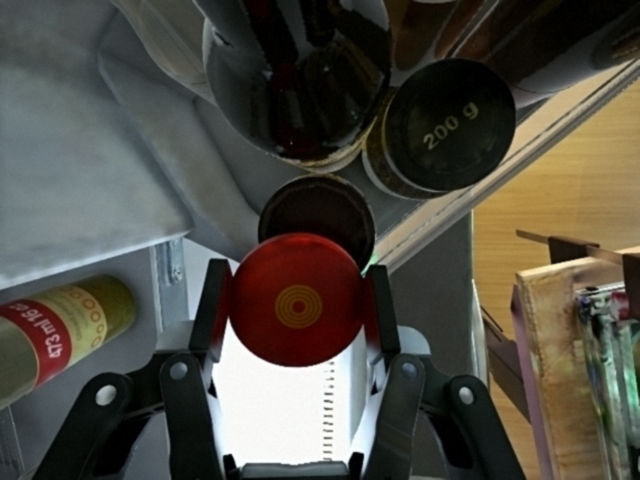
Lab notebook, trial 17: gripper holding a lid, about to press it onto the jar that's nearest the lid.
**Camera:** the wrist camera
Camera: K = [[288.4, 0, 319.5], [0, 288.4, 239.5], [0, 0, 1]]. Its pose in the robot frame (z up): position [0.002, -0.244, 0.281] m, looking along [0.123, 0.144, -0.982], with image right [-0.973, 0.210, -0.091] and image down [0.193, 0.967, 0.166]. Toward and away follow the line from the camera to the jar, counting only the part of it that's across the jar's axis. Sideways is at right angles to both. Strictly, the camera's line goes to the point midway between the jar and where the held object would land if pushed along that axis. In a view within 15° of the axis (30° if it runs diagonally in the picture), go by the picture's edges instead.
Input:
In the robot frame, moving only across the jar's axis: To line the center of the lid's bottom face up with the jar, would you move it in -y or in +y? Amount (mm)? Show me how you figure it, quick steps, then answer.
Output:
Move right ≈ -6.7 mm, along [-0.77, 0.64, 0.00]
Move away from the camera ≈ -26.2 mm, along [0.64, 0.77, 0.00]
y: -6.7 × 0.64 + -26.2 × 0.77 = -24.5 mm
Answer: 24.5 mm -y
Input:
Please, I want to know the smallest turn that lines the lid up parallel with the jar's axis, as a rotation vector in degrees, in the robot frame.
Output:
[5, 9, 0]
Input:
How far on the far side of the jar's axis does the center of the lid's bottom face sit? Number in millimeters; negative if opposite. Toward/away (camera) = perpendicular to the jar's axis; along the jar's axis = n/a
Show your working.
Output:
Leading end at [298, 297], jar at [313, 239]
Gap along the axis ≈ 13.7 mm
Pushed straight on, it lands at [302, 287]
Its miss has a component of 48.2 px away from the camera
Scale that way ≈ 1.84 px/mm
Offset = 48.2 / 1.84 = 26.2 mm
Answer: 26.2
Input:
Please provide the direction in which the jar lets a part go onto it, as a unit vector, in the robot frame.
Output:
[0.00, 0.00, -1.00]
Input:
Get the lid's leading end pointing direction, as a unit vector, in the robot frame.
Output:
[0.16, -0.08, -0.98]
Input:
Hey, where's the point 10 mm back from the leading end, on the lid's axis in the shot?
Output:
[298, 306]
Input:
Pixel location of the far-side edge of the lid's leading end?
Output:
[270, 351]
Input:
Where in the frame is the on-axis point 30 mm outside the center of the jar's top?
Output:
[305, 251]
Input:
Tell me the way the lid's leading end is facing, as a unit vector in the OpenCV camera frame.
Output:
[-0.08, -0.21, 0.97]
